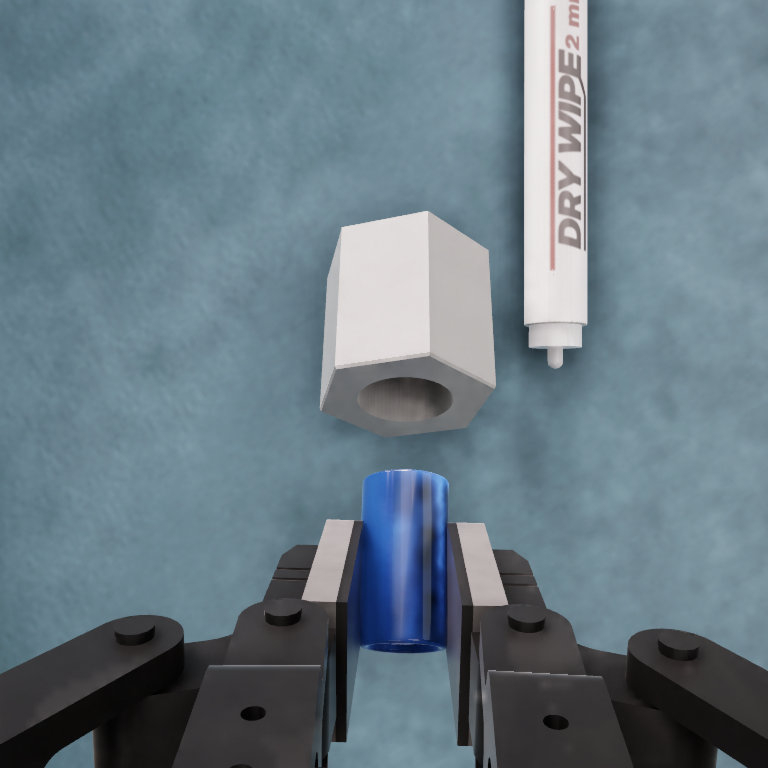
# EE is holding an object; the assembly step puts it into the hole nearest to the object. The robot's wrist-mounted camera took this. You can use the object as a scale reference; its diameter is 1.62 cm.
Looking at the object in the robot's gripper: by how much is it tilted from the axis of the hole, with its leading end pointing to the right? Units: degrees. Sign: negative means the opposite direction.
+1
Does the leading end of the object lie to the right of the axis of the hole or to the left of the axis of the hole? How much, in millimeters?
0.1 mm right
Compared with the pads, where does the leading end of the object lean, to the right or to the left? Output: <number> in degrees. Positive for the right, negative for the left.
0
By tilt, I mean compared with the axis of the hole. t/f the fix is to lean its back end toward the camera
true
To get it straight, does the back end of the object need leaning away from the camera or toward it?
Toward the camera
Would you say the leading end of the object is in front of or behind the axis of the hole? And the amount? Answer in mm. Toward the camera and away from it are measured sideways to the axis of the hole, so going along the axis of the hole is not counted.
0.5 mm behind
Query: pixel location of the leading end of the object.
(405, 482)
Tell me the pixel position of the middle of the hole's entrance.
(405, 400)
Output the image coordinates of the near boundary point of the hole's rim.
(405, 377)
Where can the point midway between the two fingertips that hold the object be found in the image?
(403, 587)
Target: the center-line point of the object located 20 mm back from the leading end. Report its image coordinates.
(404, 589)
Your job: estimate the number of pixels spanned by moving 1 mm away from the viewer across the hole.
2.3
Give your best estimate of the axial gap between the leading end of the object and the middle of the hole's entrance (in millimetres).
17.2
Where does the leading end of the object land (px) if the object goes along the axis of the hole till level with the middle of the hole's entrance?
(405, 401)
